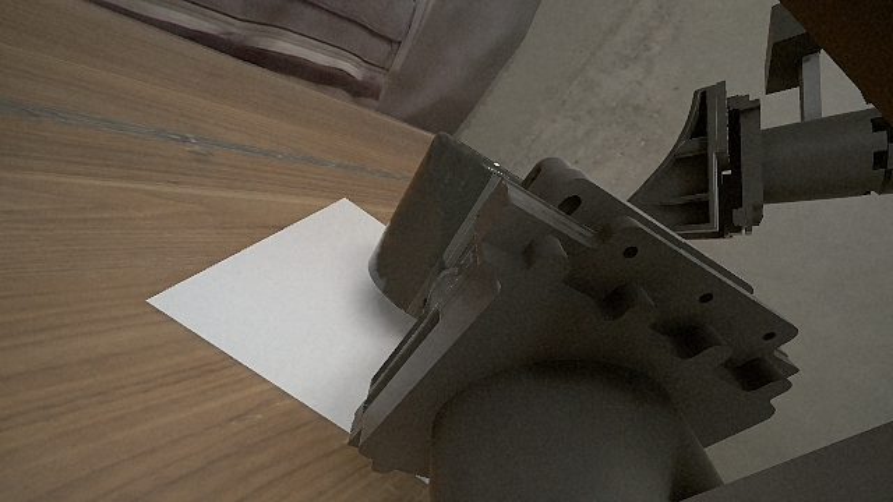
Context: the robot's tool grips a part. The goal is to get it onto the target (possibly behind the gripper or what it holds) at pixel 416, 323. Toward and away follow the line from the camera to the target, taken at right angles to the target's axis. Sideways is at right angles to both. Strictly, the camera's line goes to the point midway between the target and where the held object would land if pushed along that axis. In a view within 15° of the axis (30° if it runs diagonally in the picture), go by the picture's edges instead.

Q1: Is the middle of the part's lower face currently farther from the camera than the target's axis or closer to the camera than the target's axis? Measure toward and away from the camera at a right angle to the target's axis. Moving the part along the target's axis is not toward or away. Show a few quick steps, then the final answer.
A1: Leading end at (422, 287), target at (416, 323)
Gap along the axis ≈ 45.0 mm
Pushed straight on, it lands at (396, 323)
Its miss has a component of 12.4 px closer to the camera
Scale that way ≈ 0.81 px/mm
Offset = 12.4 / 0.81 = 15.3 mm
=> closer
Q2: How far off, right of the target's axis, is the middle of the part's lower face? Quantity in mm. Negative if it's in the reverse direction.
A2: -13.5
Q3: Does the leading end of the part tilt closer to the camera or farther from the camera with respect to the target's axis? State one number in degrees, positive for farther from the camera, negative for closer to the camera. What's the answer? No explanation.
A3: -9
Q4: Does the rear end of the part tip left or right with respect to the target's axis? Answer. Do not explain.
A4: left
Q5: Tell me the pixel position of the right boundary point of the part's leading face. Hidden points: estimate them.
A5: (473, 321)
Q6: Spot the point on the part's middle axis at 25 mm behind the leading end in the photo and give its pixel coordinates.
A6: (439, 261)
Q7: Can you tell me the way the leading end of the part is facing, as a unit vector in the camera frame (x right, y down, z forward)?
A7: [-0.50, 0.81, 0.31]
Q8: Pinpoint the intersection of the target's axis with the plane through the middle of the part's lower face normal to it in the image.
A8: (443, 289)
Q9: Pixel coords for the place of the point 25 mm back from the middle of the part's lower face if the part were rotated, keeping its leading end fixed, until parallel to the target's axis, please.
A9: (440, 265)
